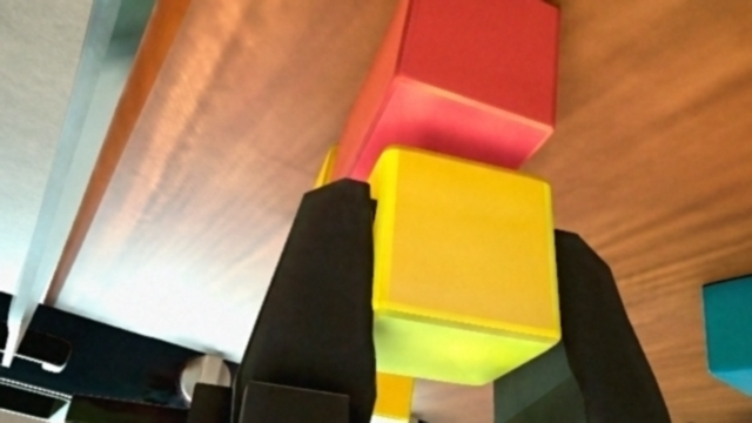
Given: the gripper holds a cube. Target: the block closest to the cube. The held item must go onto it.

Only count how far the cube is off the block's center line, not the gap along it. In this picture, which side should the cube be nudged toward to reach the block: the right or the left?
It should be nudged toward the left.
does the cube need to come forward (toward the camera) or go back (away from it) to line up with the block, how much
back, 9.4 mm
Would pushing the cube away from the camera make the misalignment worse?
No
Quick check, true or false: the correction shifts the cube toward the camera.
False
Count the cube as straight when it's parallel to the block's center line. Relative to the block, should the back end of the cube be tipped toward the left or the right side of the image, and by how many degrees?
Toward the left side, 6 degrees
